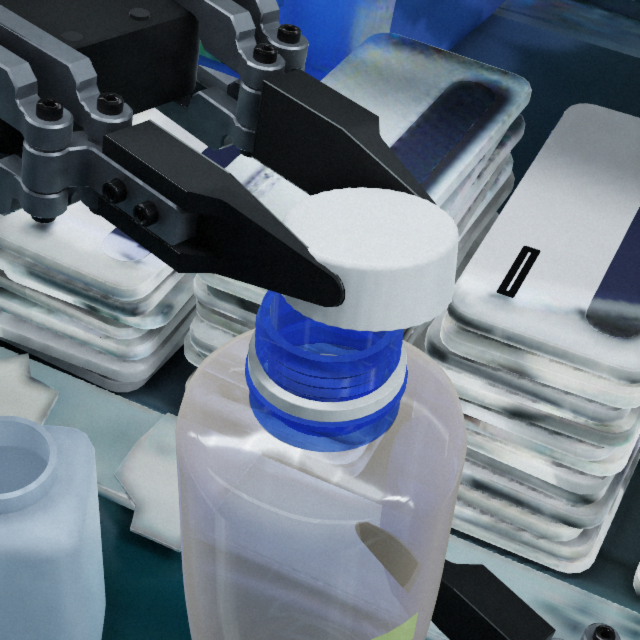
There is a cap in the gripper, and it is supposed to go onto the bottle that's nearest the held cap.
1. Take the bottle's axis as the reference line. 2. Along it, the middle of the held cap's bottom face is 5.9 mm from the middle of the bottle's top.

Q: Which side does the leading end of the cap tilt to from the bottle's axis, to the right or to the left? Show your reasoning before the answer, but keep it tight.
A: Leading end at (366, 287)
10 mm back along its center line: (368, 245)
If it were straight, that would be at (370, 251)
The difference has a component of 1.6 px to the left
At about 4.82 px/mm, that's 1.6 / 4.82 = 0.3 mm
Its rear end leans asin(0.3 / 10) = 2° that way, so its leading end points to the right
Answer: Right
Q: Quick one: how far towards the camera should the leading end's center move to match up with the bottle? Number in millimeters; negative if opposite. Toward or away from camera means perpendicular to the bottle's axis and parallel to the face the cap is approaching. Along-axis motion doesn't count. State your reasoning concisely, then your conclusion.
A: Leading end at (366, 287), bottle at (330, 312)
Gap along the axis ≈ 5.9 mm
Pushed straight on, it lands at (364, 308)
Its miss has a component of 7.1 px further from the camera
Scale that way ≈ 3.14 px/mm
Offset = 7.1 / 3.14 = 2.3 mm
Answer: +2.3
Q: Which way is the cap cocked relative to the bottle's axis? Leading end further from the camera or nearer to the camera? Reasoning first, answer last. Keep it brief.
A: If it were straight, the cap would be seen about 49° from end-on
It's seen about 61° from end-on
Its rear end leans 61 - 49 = 12° further from the camera, so its leading end points nearer to the camera
Answer: Nearer
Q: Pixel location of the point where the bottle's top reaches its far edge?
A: (335, 266)
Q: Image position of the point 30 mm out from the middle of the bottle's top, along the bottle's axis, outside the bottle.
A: (340, 201)
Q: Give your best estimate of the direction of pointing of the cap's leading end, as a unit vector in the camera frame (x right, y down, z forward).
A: [-0.04, 0.86, 0.51]
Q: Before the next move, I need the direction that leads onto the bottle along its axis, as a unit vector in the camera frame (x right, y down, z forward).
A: [-0.06, 0.73, 0.68]
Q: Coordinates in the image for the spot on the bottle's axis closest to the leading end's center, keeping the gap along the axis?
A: (332, 291)
